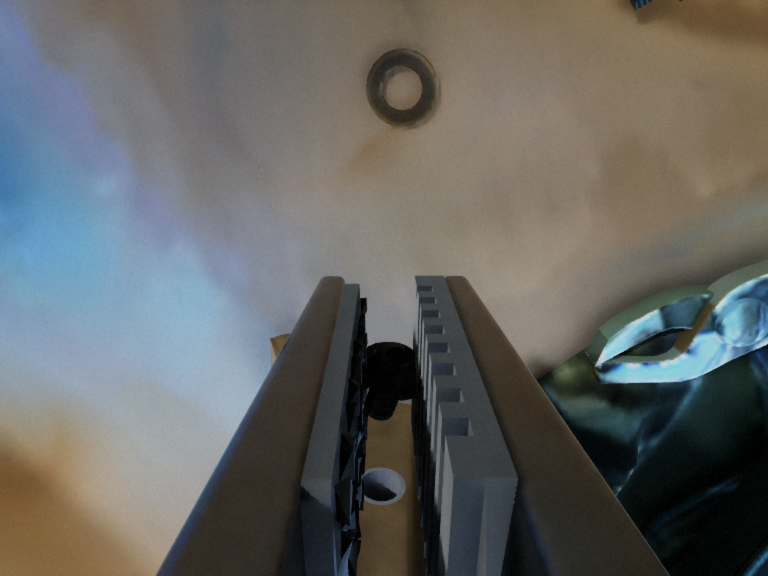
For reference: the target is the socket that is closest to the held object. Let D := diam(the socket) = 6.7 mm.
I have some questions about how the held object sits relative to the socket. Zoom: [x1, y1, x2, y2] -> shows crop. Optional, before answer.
[220, 276, 520, 576]
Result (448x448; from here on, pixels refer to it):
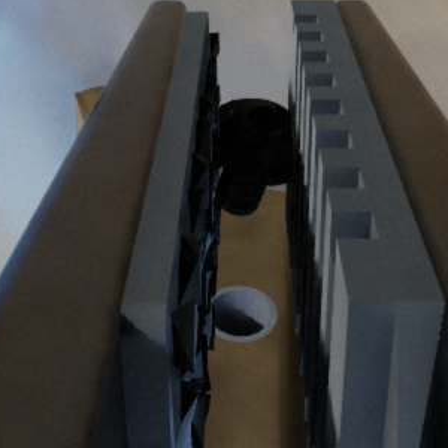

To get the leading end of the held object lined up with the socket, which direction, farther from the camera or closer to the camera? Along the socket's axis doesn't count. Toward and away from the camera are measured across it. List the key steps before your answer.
Leading end at [236, 199], socket at [239, 312]
Gap along the axis ≈ 15.9 mm
Pushed straight in, it lands at [229, 324]
Its miss has a component of 12.6 px closer to the camera
Scale that way ≈ 6.87 px/mm
Offset = 12.6 / 6.87 = 1.8 mm
So: Farther

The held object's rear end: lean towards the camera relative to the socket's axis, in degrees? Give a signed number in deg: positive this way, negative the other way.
16

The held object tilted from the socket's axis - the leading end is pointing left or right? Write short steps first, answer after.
Leading end at [236, 199]
10 mm back along its center line: [262, 131]
If it were straight, that would be at [241, 109]
The difference has a component of 22.7 px right
At about 10.73 px/mm, that's 22.7 / 10.73 = 2.1 mm
Its rear end leans asin(2.1 / 10) = 12° that way, so its leading end points left
So: Left

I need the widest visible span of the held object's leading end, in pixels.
46 px

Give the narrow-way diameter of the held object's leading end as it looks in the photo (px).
36 px

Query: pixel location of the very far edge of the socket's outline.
[240, 290]

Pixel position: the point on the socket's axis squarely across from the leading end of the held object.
[247, 189]
